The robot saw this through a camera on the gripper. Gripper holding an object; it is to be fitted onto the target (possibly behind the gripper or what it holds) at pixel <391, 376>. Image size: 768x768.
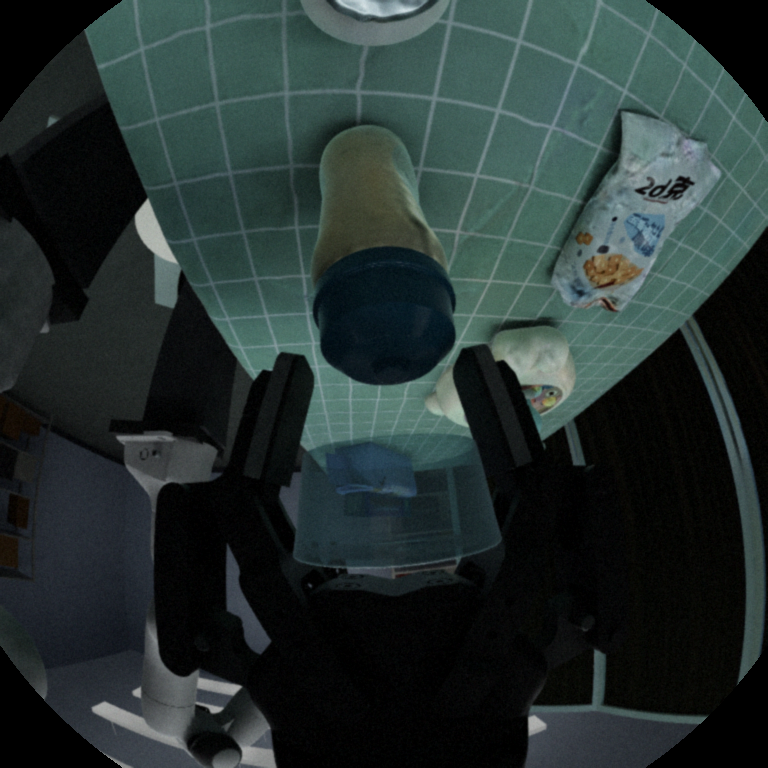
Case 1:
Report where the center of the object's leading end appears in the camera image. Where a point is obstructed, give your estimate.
(389, 455)
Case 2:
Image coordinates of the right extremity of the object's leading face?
(474, 447)
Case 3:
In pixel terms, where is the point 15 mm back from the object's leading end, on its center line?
(394, 509)
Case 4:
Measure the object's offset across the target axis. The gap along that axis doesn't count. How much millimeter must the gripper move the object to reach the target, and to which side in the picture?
3 mm to the right
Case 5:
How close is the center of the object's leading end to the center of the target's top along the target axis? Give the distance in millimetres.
23 mm
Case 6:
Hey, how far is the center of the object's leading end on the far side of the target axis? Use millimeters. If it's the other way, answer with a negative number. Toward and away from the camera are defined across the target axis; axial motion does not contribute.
2
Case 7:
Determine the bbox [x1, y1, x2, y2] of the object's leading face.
[302, 433, 476, 469]
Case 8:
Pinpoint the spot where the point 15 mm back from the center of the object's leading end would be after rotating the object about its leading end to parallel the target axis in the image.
(394, 509)
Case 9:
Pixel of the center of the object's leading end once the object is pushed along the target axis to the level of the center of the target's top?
(383, 380)
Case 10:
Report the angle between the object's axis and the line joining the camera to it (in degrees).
80
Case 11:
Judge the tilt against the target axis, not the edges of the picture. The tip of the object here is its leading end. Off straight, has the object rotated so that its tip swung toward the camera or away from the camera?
Toward the camera
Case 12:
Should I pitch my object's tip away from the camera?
Yes.
